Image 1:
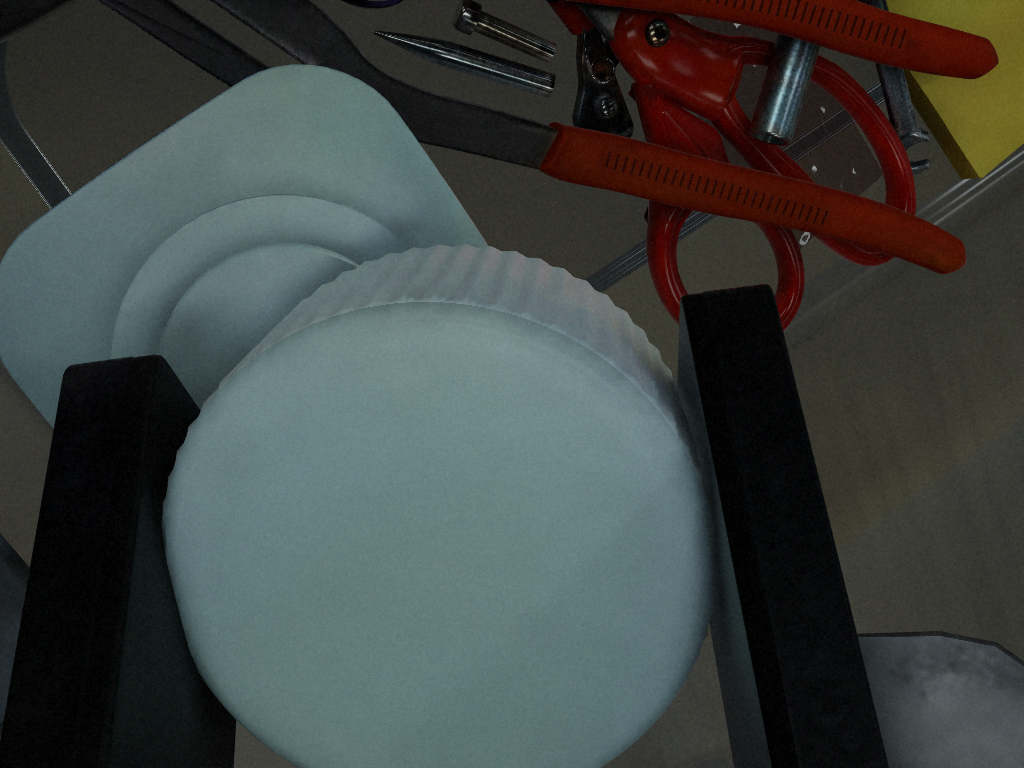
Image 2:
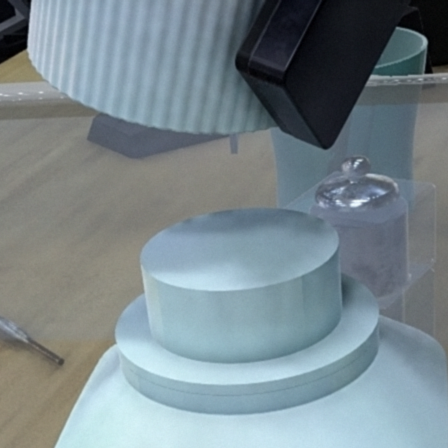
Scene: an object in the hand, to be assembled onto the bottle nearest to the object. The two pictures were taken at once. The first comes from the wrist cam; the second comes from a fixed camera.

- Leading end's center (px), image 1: (462, 472)
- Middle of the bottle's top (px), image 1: (293, 385)
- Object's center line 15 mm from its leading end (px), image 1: (442, 545)
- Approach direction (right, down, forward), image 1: [-0.24, -0.20, 0.95]
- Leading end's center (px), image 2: (172, 67)
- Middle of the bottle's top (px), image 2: (238, 246)
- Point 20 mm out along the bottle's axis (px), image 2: (225, 106)
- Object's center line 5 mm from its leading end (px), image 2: (178, 33)
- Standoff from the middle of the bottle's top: 22.7 mm
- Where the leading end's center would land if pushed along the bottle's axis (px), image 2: (190, 218)
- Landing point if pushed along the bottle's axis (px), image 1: (421, 414)
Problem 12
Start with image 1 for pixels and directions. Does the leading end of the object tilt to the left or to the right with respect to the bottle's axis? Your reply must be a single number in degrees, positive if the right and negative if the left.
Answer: 17
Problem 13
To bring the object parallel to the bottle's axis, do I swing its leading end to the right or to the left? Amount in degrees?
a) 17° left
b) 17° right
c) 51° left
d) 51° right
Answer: a
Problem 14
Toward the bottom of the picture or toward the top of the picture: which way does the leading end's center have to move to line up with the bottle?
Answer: Up
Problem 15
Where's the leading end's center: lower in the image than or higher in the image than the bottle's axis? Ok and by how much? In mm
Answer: 3.9 mm lower
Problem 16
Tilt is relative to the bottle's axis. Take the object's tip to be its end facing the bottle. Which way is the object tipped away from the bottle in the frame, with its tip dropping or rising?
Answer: rising
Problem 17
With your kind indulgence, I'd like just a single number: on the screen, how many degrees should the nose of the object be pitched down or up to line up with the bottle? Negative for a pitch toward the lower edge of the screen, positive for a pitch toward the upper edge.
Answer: -5°
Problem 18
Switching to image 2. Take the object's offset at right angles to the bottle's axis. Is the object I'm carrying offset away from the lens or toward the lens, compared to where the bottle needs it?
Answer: It's offset away from the lens.
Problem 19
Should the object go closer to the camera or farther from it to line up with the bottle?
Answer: Closer
